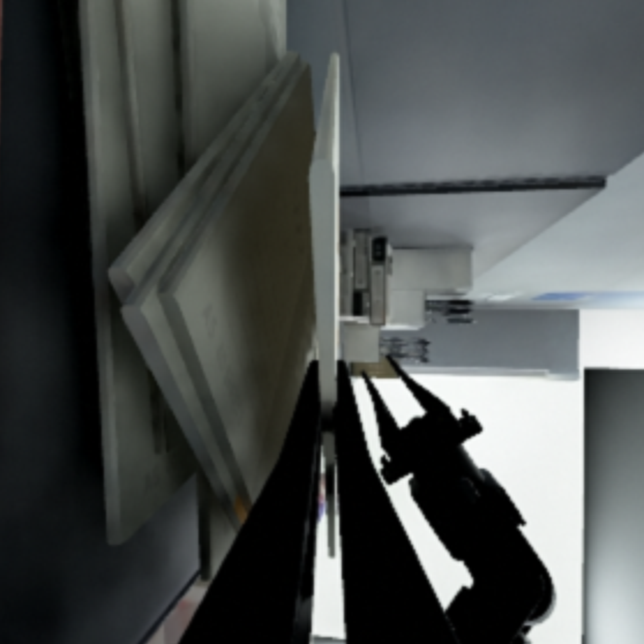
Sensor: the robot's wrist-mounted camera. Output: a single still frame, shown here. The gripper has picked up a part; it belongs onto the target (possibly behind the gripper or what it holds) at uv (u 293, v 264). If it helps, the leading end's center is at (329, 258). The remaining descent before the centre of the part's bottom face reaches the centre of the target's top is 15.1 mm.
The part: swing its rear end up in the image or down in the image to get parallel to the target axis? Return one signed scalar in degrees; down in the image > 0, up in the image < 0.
+1
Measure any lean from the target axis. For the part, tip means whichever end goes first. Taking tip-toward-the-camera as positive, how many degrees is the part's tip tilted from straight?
5 degrees
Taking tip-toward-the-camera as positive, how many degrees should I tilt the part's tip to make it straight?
-5 degrees
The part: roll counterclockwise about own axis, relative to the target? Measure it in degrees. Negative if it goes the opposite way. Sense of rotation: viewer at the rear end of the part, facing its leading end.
-5
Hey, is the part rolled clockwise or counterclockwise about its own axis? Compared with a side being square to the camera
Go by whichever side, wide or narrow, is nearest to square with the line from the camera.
Counterclockwise
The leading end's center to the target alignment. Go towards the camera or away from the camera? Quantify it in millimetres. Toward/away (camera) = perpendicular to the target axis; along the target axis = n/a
Can't tell exactly from this view: somewhere between 17.0 mm towards and 5.0 mm away. A closer look or another angle would help.
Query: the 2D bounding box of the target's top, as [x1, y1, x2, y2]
[173, 59, 325, 549]
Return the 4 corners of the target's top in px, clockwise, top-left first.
(309, 59), (325, 255), (271, 549), (173, 294)
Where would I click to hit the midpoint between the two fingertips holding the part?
(328, 368)
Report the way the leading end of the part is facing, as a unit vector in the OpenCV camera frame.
[-1.00, 0.01, 0.08]
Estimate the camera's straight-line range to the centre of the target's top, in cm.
19.5 cm
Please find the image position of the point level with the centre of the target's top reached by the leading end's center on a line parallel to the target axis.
(296, 259)
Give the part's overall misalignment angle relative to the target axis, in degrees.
5
